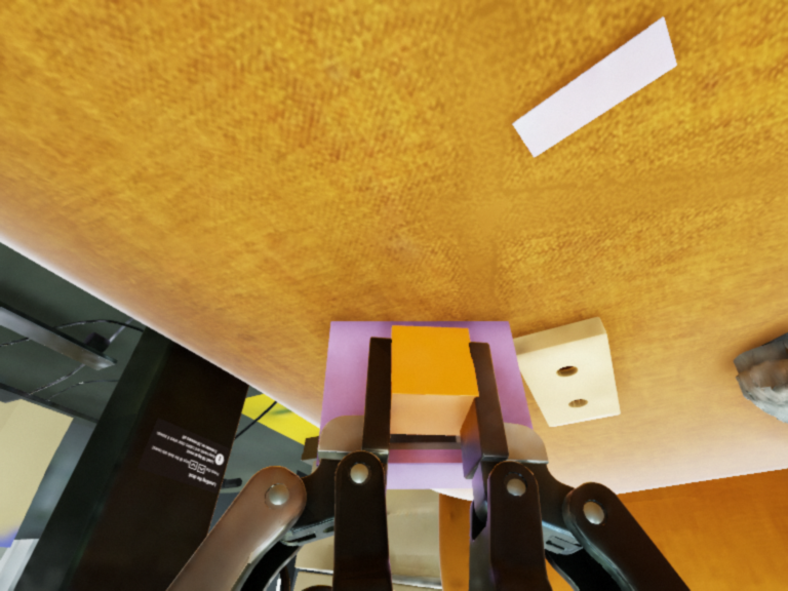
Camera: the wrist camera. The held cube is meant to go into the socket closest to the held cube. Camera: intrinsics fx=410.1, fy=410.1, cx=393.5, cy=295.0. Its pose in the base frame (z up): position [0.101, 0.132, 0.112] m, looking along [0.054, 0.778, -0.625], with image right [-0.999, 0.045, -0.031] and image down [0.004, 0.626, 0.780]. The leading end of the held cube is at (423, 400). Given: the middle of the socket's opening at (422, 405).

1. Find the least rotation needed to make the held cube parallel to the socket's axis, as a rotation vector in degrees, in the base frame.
[-5, 0, 2]
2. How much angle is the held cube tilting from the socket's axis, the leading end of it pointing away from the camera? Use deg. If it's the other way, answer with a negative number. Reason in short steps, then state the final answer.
Leading end at (423, 400)
20 mm back along its center line: (430, 368)
If it were straight, that would be at (428, 373)
The difference has a component of 5.6 px further from the camera
At about 2.84 px/mm, that's 5.6 / 2.84 = 2.0 mm
Its rear end leans asin(2.0 / 20) = 6° that way, so its leading end points nearer to the camera
Answer: -6
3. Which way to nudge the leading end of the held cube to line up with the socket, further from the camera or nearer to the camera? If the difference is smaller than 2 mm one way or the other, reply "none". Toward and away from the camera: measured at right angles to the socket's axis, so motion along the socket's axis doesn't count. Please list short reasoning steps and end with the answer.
Leading end at (423, 400), socket at (422, 405)
Gap along the axis ≈ 13.3 mm
Pushed straight in, it lands at (421, 415)
Its miss has a component of 10.4 px nearer to the camera
Scale that way ≈ 2.51 px/mm
Offset = 10.4 / 2.51 = 4.1 mm
Answer: Further
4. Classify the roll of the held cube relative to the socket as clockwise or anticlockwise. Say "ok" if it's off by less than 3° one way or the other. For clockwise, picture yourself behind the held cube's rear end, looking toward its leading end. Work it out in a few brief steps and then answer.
Across its leading end, its midline runs from (388, 399) to (459, 401)
Matched to the socket, that would run from (388, 400) to (459, 401)
So it's rolled about 1° clockwise
Answer: ok
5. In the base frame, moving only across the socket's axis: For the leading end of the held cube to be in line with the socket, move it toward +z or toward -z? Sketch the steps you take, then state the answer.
Move to the right ≈ -0.3 mm, along [-0.98, 0.06, 0.17]
Move further from the camera ≈ 4.1 mm, along [-0.17, 0.01, -0.99]
z: -0.3 × 0.17 + 4.1 × -0.99 = -4.1 mm
Answer: -z
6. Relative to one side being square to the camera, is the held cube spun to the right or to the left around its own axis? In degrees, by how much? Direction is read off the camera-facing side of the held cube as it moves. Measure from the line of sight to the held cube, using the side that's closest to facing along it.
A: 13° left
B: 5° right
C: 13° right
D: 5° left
C
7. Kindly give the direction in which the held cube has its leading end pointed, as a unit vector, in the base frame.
[0.10, 0.99, 0.09]
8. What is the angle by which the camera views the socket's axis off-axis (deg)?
24°
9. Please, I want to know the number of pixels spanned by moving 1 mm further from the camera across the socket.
2.5
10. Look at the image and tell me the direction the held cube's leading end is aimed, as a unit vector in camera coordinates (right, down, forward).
[-0.06, 0.69, 0.72]
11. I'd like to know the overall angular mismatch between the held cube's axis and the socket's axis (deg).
6°
